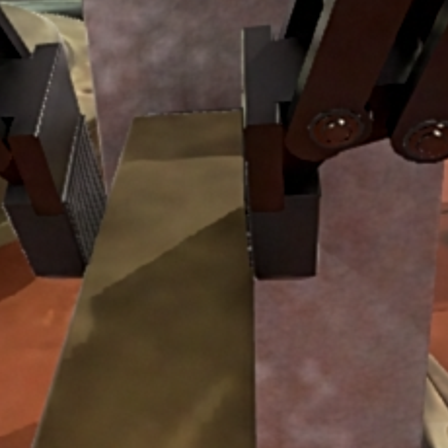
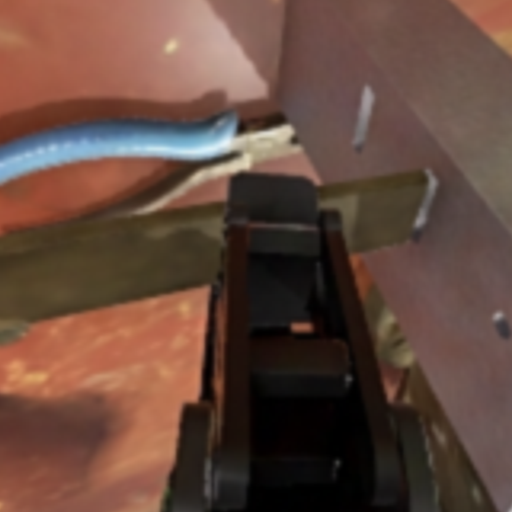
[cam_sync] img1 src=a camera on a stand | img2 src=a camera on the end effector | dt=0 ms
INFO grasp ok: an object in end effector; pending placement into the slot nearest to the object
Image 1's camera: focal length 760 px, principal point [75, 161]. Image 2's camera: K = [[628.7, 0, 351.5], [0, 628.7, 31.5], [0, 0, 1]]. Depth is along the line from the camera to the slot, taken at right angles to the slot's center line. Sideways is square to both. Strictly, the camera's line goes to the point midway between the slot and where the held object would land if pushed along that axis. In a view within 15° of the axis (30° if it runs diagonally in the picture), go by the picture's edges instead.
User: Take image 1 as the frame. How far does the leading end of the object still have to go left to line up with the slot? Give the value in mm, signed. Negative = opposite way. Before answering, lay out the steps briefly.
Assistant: Leading end at [191, 121], slot at [207, 122]
Gap along the axis ≈ 3.1 mm
Pushed straight in, it lands at [191, 115]
Its miss has a component of 16.1 px left
Scale that way ≈ 5.12 px/mm
Offset = 16.1 / 5.12 = 3.1 mm
Final answer: -3.1
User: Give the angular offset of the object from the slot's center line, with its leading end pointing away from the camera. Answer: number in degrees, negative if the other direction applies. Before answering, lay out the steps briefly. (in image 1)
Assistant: If it were straight, the object would be seen about 23° from end-on
It's seen about 25° from end-on
Its back end leans 25 - 23 = 2° away from the camera, so its leading end points toward the camera
Final answer: -2
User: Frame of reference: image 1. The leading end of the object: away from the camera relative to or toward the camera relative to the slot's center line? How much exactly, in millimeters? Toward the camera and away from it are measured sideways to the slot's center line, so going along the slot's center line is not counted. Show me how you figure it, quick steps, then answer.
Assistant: Image 1: leading end at [191, 121], slot at [207, 122]
Image 2: leading end at [417, 206], slot at [421, 207]
Let g be the gap along the axis, d the offset away from image 1's camera, and s the offset to the right in image 1
s ≈ -3.1 mm
In image 1 it looks -0.3 mm out along the axis: 0.39 g + 0.92 d + 0.02 s = -0.3
In image 2 it looks 1.1 mm out along the axis: 0.88 g + 0.27 d + 0.4 s = 1.1
Solving: g = 3.1 mm, d = -1.6 mm
Final answer: Toward, 1.6 mm
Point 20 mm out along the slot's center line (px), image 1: [209, 167]
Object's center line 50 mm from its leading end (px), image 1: [168, 276]
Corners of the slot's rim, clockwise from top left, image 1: [145, 113], [269, 105], [270, 131], [148, 139]
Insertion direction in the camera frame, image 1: [0.14, -0.43, 0.89]
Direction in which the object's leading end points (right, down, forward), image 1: [0.19, -0.47, 0.86]
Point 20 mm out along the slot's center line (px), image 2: [352, 226]
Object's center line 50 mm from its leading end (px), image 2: [219, 243]
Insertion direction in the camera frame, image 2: [0.90, -0.11, 0.43]
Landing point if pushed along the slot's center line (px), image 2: [427, 203]
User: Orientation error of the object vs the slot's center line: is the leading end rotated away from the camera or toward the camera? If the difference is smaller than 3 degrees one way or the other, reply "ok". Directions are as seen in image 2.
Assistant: ok
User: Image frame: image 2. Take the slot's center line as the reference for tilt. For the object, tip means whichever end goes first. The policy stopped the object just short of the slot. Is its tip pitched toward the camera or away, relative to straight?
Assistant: Its tip is pitched away from the camera.
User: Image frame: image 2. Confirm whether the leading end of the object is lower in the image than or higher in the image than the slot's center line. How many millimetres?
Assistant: Higher, 0.4 mm
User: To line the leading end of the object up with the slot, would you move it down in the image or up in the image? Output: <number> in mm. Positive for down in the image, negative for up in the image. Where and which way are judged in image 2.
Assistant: 0.4
